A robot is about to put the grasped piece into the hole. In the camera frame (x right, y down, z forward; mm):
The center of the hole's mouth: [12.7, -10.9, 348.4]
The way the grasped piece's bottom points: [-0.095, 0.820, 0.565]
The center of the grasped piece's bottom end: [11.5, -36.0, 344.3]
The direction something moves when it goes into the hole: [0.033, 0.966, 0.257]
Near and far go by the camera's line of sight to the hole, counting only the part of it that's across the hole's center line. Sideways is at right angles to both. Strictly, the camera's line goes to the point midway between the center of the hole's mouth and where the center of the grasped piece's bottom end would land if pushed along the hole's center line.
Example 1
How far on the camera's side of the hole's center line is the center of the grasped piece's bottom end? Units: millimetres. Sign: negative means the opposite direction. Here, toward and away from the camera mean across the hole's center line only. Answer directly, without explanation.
-2
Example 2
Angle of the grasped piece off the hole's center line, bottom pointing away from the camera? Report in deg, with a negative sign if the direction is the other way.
20
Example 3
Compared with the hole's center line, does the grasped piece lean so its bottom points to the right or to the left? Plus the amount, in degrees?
8 deg left
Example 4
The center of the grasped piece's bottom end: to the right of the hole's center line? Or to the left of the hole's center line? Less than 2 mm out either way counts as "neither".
neither
